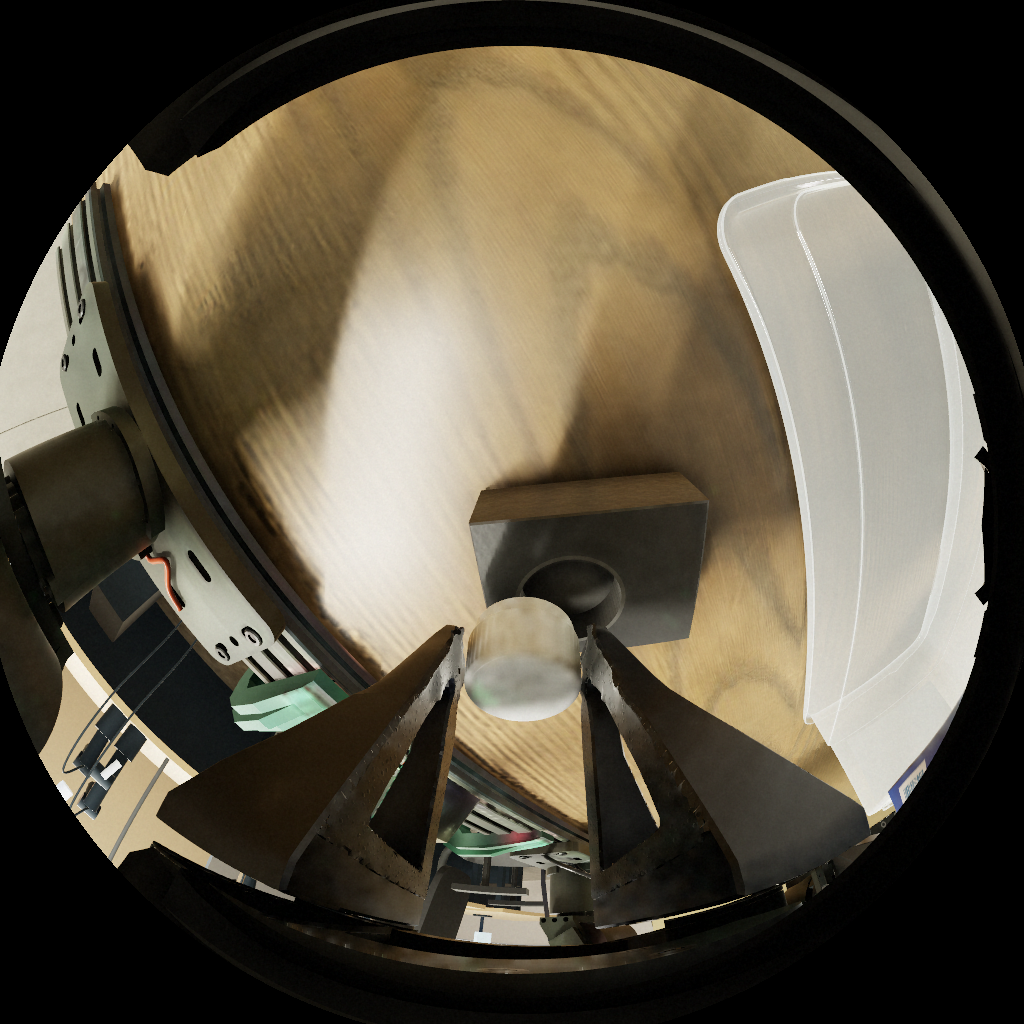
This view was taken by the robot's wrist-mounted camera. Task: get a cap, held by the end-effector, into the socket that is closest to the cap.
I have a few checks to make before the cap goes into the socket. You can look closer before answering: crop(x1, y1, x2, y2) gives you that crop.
crop(340, 490, 660, 810)
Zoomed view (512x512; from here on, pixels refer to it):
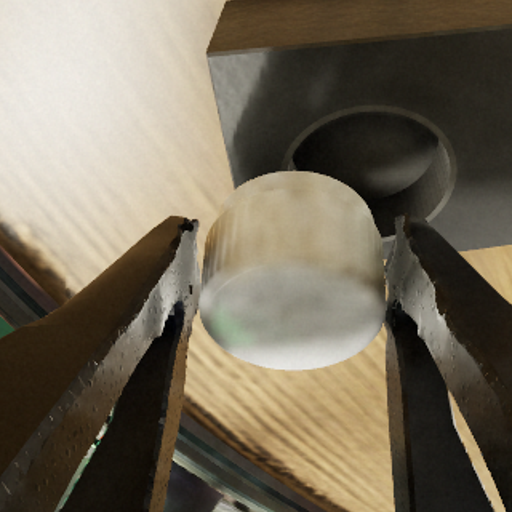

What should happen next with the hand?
Shift the cap 14.1 mm right and 3.6 mm to the near side. Then push it straight in.
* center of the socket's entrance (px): [369, 180]
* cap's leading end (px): [294, 232]
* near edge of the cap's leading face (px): [289, 169]
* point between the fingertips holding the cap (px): [292, 246]
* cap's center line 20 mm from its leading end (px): [292, 317]
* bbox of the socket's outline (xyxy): [287, 111, 450, 239]
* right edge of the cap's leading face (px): [374, 228]
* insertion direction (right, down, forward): [0.06, -0.41, 0.91]
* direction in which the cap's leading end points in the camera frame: [0.04, -0.39, 0.92]
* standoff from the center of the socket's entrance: 10.1 mm
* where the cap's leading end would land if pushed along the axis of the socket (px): [296, 197]
